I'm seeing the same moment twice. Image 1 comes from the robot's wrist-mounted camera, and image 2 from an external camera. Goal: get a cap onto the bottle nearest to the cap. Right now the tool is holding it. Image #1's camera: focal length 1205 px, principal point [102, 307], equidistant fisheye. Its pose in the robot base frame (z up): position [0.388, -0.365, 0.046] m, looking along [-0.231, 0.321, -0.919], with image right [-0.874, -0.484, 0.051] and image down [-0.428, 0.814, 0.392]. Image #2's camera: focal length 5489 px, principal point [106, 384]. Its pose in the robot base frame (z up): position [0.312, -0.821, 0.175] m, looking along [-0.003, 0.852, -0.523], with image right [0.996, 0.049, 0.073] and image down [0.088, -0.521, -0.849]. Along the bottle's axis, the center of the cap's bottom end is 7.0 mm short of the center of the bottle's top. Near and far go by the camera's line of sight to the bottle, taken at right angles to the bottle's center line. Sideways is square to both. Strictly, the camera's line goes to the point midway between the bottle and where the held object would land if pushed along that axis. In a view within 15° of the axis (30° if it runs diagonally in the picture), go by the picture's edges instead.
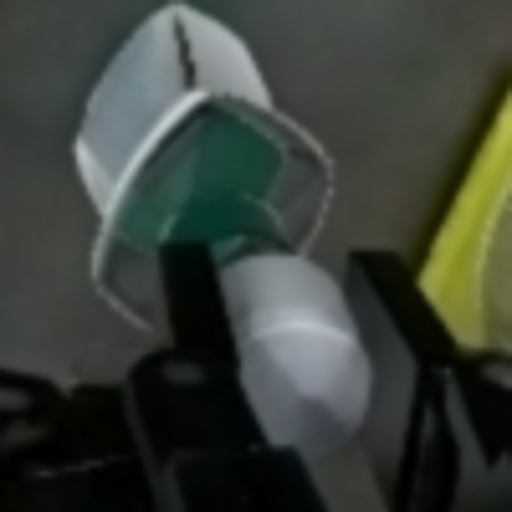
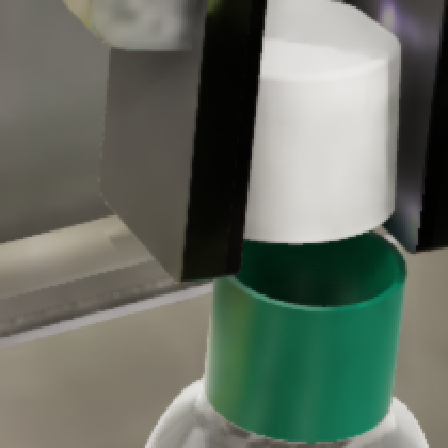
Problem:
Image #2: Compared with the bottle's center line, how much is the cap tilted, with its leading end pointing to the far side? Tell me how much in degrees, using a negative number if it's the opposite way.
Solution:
-6
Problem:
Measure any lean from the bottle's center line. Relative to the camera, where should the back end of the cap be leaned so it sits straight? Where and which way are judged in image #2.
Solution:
Toward the camera
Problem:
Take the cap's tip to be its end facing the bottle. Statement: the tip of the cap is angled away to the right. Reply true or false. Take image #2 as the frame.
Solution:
true
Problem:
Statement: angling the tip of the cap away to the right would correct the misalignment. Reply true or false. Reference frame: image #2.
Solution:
false
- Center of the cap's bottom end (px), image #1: [267, 324]
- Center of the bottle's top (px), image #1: [241, 294]
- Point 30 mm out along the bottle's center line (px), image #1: [278, 387]
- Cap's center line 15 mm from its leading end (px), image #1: [286, 383]
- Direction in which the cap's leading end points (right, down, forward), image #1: [-0.05, -0.50, 0.86]
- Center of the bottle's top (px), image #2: [311, 261]
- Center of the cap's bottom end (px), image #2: [286, 200]
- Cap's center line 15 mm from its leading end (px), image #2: [291, 67]
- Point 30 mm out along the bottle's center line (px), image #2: [338, 9]
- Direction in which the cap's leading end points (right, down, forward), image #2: [-0.02, 0.91, 0.42]
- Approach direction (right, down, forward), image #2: [-0.07, 0.85, 0.52]
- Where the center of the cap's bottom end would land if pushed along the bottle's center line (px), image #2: [280, 258]
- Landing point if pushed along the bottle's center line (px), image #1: [259, 305]
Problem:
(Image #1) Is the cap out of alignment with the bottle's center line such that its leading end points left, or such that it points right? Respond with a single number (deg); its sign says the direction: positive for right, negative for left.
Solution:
+3
